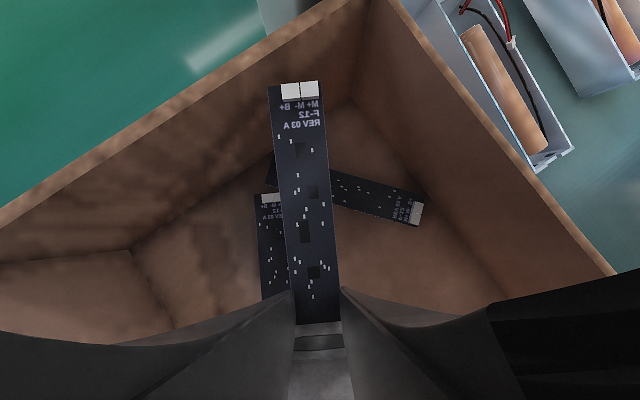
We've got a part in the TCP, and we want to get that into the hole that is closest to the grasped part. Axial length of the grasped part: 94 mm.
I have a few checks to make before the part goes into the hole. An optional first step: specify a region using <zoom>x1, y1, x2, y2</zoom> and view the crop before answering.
<zoom>190, 120, 470, 400</zoom>
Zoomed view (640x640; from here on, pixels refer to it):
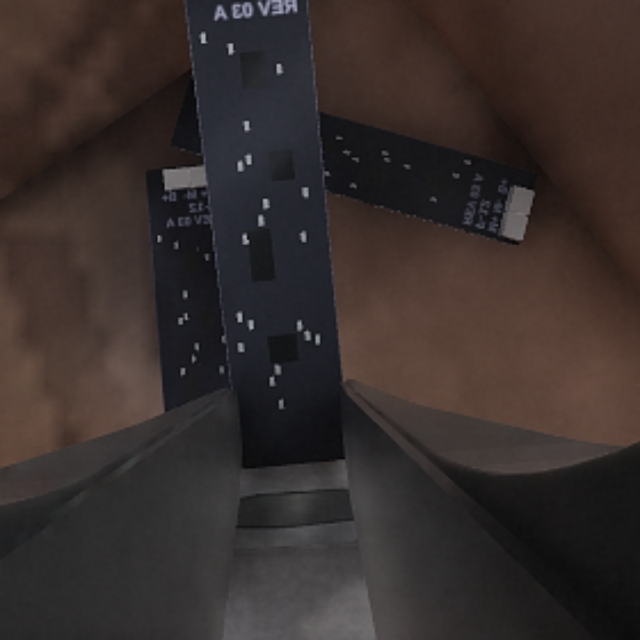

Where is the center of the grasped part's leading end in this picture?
(295, 462)

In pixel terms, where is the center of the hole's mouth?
(300, 508)

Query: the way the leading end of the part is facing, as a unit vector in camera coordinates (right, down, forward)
[0.10, 0.99, 0.13]

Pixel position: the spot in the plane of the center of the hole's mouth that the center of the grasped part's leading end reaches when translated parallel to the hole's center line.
(296, 471)

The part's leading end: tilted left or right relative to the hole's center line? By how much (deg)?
right, 1 degree

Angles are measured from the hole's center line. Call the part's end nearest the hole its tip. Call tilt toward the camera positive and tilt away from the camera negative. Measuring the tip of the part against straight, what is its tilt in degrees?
+5°

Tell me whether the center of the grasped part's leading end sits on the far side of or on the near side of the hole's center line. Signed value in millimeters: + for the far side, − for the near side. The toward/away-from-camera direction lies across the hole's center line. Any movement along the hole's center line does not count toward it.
9
